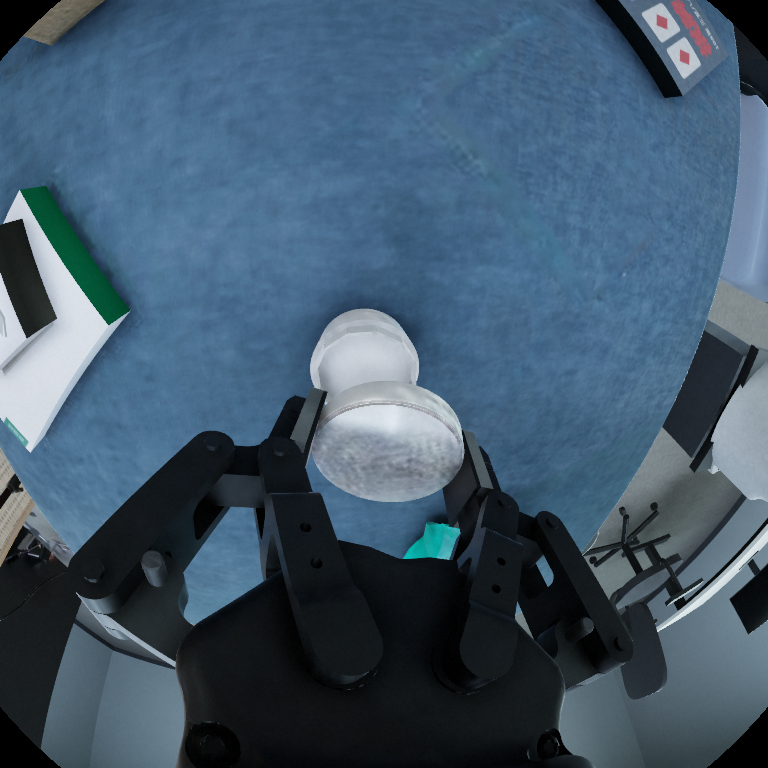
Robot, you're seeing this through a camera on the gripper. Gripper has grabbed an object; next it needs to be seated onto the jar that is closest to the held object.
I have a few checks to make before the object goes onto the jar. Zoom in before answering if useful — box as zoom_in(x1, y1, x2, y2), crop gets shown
zoom_in(290, 270, 580, 560)
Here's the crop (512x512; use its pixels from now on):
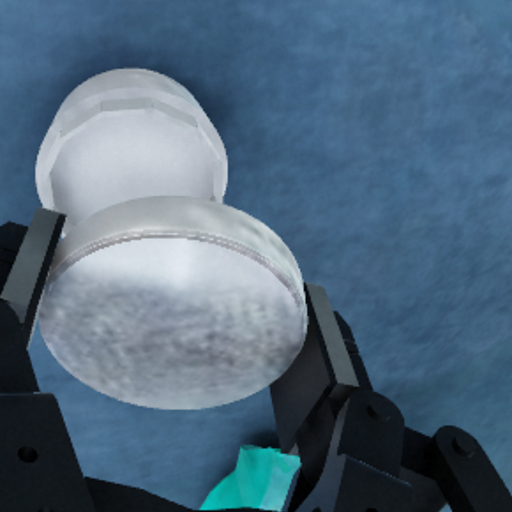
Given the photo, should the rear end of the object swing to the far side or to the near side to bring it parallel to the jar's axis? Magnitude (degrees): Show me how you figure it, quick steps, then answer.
Leading end at x=174, y=296
10 mm back along its center line: x=171, y=330
If it were straight, that would be at x=178, y=327
The difference has a component of 3.1 px to the far side
At about 3.5 px/mm, that's 3.1 / 3.5 = 0.9 mm
Its rear end leans asin(0.9 / 10) = 5° that way, so its leading end points to the near side
Final answer: 5° to the near side
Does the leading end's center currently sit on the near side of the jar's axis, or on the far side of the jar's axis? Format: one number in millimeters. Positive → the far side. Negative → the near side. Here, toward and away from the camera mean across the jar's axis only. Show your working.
Leading end at x=174, y=296, jar at x=133, y=193
Gap along the axis ≈ 39.0 mm
Pushed straight on, it lands at x=161, y=204
Its miss has a component of 14.0 px to the far side
Scale that way ≈ 3.18 px/mm
Offset = 14.0 / 3.18 = 4.4 mm
Final answer: 4.4
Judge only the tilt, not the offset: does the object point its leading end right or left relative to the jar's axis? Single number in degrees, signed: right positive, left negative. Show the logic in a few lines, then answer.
Leading end at x=174, y=296
10 mm back along its center line: x=171, y=330
If it were straight, that would be at x=178, y=327
The difference has a component of 7.0 px left
At about 4.82 px/mm, that's 7.0 / 4.82 = 1.5 mm
Its rear end leans asin(1.5 / 10) = 9° that way, so its leading end points right
Final answer: 9
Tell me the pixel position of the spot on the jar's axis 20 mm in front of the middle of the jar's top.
x=136, y=235
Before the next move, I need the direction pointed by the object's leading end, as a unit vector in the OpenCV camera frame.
[0.06, -0.60, 0.80]
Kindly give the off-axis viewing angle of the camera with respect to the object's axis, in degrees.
46
